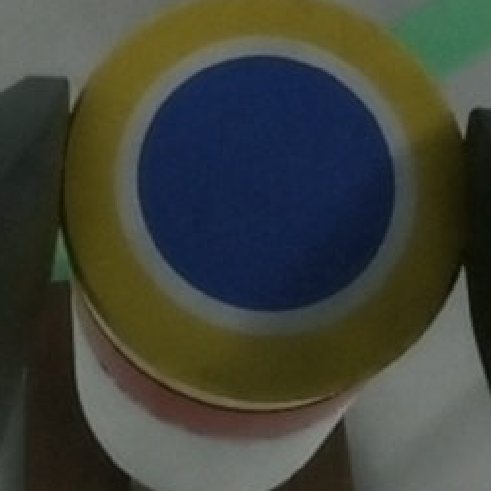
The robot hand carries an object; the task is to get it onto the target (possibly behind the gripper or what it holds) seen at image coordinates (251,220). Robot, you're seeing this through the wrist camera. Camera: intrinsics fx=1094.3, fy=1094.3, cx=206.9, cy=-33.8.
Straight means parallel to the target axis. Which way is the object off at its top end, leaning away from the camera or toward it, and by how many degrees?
Toward the camera, 10.6°

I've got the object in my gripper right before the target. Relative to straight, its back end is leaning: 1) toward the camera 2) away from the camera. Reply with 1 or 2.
1
